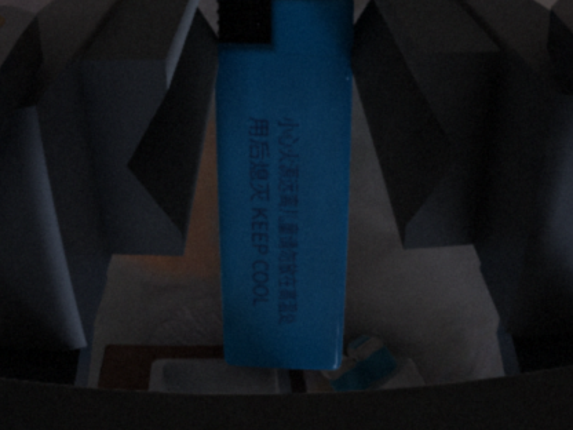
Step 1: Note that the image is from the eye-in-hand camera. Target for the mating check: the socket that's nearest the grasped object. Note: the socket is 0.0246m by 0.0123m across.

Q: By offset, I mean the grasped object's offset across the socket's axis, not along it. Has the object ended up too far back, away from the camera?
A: No
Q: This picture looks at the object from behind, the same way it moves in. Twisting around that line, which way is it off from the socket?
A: Clockwise.
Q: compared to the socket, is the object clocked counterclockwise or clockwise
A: clockwise
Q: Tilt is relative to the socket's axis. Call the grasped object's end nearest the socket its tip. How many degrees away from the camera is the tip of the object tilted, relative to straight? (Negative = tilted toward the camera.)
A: -4°
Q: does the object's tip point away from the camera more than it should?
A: no
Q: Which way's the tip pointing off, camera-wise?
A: Toward the camera.
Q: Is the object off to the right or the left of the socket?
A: It's off to the right.
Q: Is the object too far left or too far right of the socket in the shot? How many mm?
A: Right, 13.4 mm
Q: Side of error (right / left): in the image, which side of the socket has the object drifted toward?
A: Right
